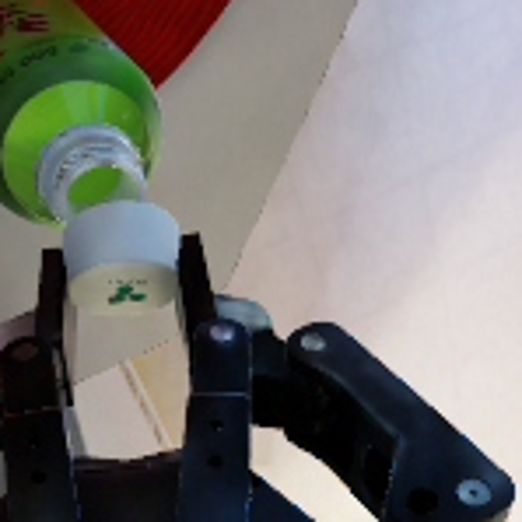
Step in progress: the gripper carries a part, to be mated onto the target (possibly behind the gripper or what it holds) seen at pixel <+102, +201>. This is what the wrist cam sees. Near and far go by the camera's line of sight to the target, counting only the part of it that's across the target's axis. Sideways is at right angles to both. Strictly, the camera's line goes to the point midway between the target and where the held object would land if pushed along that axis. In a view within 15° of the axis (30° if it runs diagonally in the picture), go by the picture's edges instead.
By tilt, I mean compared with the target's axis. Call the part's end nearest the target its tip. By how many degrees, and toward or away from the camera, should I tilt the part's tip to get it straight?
27 degrees, away from the camera.
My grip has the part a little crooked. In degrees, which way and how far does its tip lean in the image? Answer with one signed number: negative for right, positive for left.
-19°
